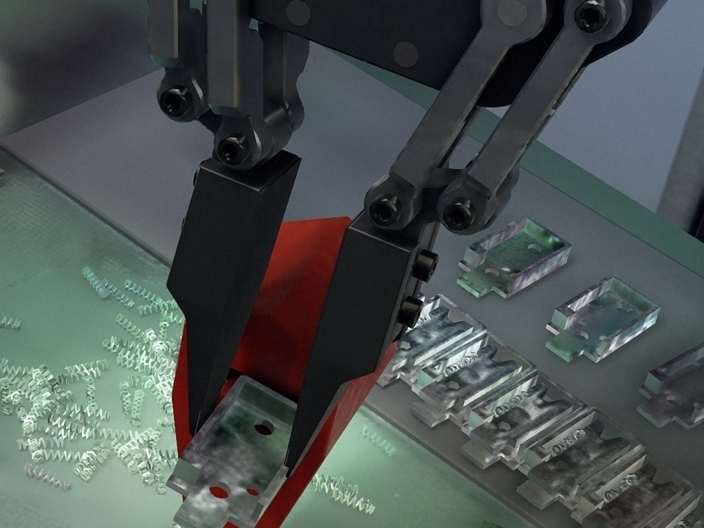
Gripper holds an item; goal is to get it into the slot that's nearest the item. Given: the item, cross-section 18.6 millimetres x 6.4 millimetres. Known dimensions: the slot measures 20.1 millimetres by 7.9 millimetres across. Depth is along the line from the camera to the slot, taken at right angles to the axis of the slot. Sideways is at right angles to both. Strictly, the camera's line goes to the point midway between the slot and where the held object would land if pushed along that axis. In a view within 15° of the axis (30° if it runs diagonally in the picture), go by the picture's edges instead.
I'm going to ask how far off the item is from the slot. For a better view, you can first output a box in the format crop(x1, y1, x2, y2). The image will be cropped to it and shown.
crop(160, 278, 410, 528)
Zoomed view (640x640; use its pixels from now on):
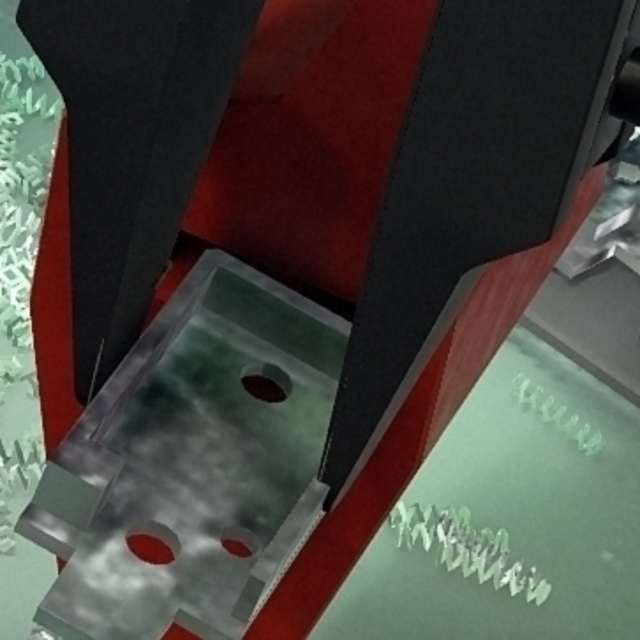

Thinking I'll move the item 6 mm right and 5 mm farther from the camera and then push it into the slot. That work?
Not yet. That move goes the wrong way. Twist the item 9 deg counterclockwise, as seen from its back end. Shift the item 6 mm left and 5 mm farther from the camera. Then push it straight in.

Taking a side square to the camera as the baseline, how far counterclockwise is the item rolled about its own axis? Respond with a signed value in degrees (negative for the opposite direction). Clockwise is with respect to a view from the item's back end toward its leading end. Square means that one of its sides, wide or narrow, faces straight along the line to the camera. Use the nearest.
8

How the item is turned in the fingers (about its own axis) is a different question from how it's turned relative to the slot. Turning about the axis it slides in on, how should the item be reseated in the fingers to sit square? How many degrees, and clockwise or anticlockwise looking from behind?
8 degrees anticlockwise

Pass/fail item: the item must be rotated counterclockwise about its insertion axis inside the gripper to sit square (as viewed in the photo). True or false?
True
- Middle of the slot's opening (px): [239, 294]
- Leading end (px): [301, 328]
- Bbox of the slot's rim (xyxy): [119, 209, 361, 378]
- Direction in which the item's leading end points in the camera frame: [0.37, -0.50, 0.78]
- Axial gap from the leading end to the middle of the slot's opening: 5 mm
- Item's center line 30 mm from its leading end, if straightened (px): [135, 557]
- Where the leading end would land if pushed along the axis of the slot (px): [324, 295]
